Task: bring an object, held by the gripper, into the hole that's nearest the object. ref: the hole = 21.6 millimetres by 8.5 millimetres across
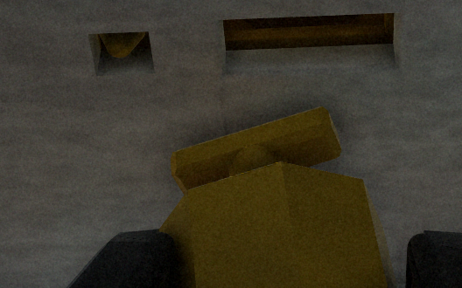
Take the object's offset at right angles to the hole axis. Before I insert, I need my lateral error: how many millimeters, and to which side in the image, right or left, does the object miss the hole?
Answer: 7.0 mm, left

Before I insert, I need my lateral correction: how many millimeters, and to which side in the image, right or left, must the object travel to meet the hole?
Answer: 7.0 mm, right

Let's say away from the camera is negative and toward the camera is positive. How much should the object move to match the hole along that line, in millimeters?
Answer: +8.8 mm

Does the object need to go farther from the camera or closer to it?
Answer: Closer to the camera, by 8.8 mm.

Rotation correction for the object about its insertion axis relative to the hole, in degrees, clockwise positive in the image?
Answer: +14

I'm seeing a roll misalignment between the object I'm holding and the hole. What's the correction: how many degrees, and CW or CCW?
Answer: 14° CW

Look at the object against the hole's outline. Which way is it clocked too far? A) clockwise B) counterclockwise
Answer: B

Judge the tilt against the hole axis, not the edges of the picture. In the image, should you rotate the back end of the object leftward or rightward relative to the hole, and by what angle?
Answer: Leftward, 7°

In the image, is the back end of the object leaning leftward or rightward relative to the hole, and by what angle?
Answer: Rightward, 7°

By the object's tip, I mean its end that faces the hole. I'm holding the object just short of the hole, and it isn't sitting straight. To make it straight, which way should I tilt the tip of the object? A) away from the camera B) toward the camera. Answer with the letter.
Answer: A
